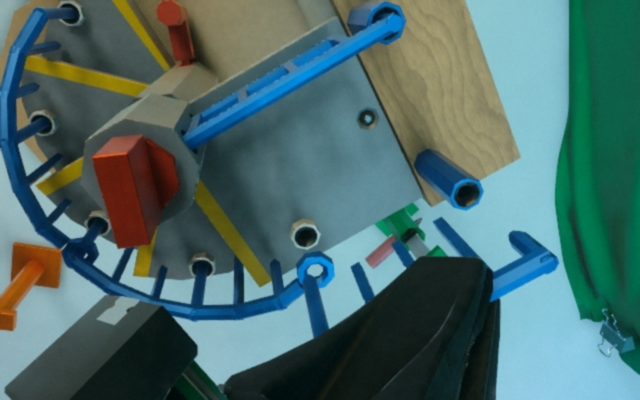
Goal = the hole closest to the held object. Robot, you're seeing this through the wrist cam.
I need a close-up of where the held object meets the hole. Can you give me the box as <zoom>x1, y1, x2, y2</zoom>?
<zoom>250, 230, 350, 330</zoom>
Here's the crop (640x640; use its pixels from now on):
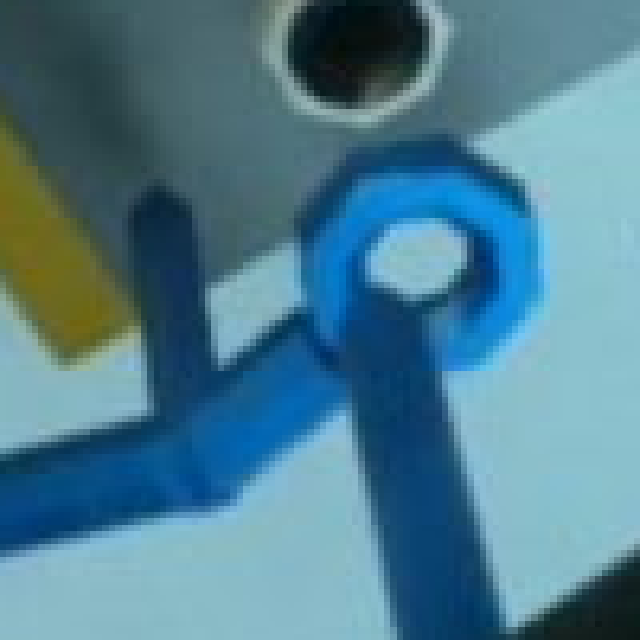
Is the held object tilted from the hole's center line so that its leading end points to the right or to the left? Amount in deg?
Right, 1°
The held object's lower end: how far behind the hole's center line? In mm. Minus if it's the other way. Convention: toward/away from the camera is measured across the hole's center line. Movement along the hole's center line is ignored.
-4
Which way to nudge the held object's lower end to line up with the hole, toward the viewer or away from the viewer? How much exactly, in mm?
Away, 4 mm
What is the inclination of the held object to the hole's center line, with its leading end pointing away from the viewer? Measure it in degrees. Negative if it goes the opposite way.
0
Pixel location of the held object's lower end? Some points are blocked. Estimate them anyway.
(374, 301)
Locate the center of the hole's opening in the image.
(422, 276)
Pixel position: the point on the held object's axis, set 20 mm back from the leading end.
(416, 482)
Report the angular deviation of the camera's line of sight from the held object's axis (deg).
33°
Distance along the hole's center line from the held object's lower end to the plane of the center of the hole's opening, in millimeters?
7 mm
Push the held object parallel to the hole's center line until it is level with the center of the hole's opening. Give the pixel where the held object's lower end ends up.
(360, 244)
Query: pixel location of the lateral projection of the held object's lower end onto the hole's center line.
(439, 333)
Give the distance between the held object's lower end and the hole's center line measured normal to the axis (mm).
5 mm
